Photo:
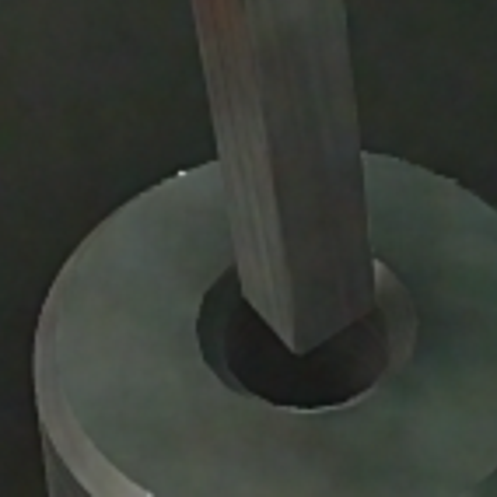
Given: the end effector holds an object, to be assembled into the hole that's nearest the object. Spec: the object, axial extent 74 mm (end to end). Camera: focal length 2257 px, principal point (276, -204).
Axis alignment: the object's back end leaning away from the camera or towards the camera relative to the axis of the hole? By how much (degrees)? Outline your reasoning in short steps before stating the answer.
Lower end at (310, 302)
30 mm back along its center line: (272, 35)
If it were straight, that would be at (304, 8)
The difference has a component of 24.1 px towards the camera
At about 9.51 px/mm, that's 24.1 / 9.51 = 2.5 mm
Its back end leans asin(2.5 / 30) = 5° that way, so its lower end points away from the camera
=> Towards, 5°

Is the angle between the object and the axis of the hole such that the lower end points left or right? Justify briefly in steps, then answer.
Lower end at (310, 302)
30 mm back along its center line: (272, 35)
If it were straight, that would be at (304, 8)
The difference has a component of 33.2 px left
At about 14.39 px/mm, that's 33.2 / 14.39 = 2.3 mm
Its back end leans asin(2.3 / 30) = 4° that way, so its lower end points right
=> Right

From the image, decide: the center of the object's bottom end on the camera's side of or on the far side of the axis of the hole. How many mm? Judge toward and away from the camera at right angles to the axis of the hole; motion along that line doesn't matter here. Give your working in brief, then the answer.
Lower end at (310, 302), hole at (307, 324)
Gap along the axis ≈ 5.2 mm
Pushed straight in, it lands at (311, 347)
Its miss has a component of 23.3 px towards the camera
Scale that way ≈ 9.75 px/mm
Offset = 23.3 / 9.75 = 2.4 mm
=> Camera's side, 2.4 mm

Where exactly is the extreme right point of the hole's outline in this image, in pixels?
(410, 322)

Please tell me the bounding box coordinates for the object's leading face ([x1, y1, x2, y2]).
[239, 244, 382, 363]

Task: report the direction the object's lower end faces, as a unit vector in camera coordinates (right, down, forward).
[0.10, 0.76, 0.64]

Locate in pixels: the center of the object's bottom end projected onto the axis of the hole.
(306, 279)
